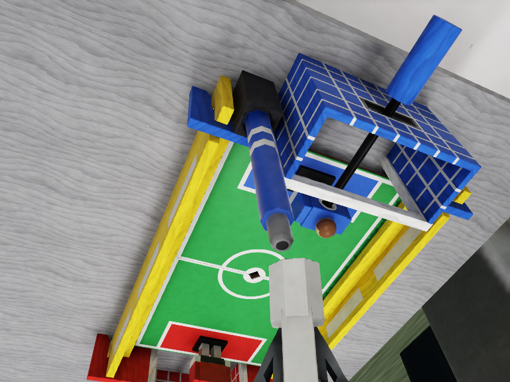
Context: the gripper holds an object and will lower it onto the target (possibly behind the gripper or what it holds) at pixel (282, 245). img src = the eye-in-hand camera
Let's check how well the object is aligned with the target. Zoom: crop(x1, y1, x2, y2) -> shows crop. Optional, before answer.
crop(170, 210, 340, 380)
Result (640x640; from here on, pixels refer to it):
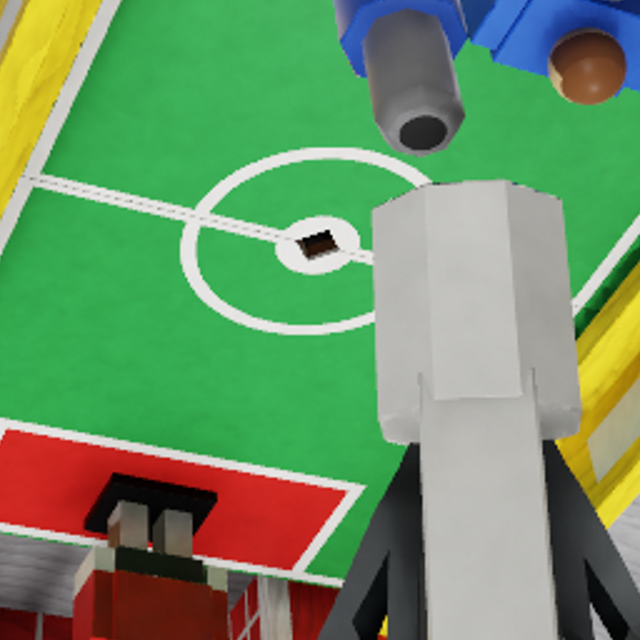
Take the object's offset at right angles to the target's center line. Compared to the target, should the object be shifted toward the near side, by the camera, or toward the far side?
Toward the far side, 1.5 mm.
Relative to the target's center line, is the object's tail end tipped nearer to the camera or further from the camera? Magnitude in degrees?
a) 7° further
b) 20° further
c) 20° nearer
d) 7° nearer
b
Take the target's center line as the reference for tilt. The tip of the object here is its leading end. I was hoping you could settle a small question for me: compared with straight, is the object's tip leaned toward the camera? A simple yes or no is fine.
Yes
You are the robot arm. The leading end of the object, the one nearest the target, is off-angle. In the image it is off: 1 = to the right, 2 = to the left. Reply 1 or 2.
1
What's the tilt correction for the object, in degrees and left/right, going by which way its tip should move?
8° left
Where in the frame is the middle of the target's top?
x=422, y=133
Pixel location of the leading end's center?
x=467, y=216
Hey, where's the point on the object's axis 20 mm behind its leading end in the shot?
x=482, y=453
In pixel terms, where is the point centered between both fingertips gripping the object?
x=481, y=450
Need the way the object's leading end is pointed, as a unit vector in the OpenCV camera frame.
[-0.01, -0.85, 0.52]
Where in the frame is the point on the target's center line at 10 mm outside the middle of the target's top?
x=438, y=213
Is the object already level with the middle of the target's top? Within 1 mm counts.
no
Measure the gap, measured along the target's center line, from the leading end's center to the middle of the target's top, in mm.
12.3 mm
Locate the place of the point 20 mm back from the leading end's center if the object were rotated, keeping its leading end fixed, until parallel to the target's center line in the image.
x=509, y=410
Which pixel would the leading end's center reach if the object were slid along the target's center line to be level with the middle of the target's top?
x=445, y=116
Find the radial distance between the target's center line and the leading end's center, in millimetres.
2.8 mm
